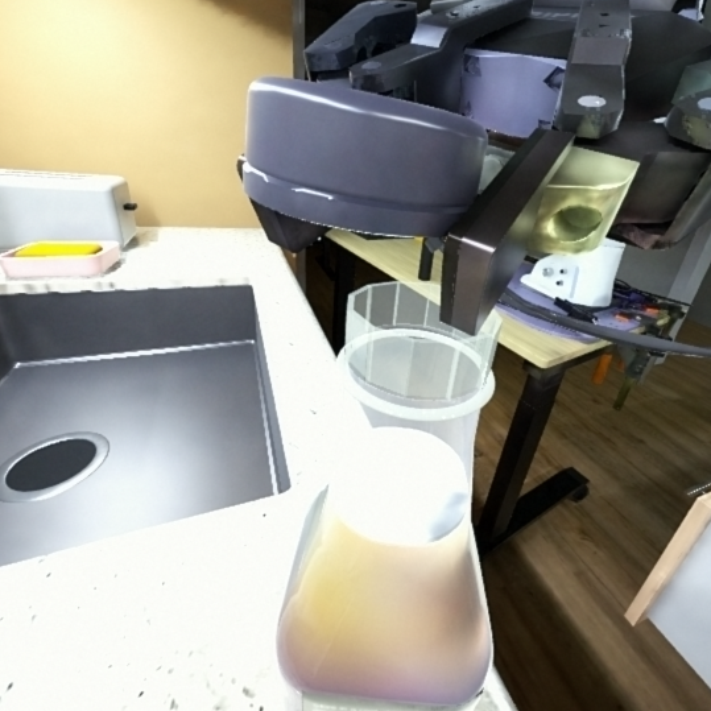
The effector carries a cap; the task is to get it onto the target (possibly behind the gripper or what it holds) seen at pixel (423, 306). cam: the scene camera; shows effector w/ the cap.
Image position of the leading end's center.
[363, 202]
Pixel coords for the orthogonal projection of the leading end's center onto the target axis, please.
[437, 206]
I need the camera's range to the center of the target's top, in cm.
8.2 cm
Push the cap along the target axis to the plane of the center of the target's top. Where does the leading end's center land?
[356, 313]
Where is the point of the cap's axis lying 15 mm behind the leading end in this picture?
[376, 109]
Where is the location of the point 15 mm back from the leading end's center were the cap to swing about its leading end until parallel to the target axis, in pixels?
[369, 108]
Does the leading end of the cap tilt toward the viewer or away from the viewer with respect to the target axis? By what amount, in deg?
away, 4 deg
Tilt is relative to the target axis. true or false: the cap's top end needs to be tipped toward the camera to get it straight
false
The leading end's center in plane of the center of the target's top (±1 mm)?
no
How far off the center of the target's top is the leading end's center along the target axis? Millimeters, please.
22 mm
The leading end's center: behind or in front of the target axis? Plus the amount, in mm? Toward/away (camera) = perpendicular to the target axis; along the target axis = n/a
in front, 8 mm
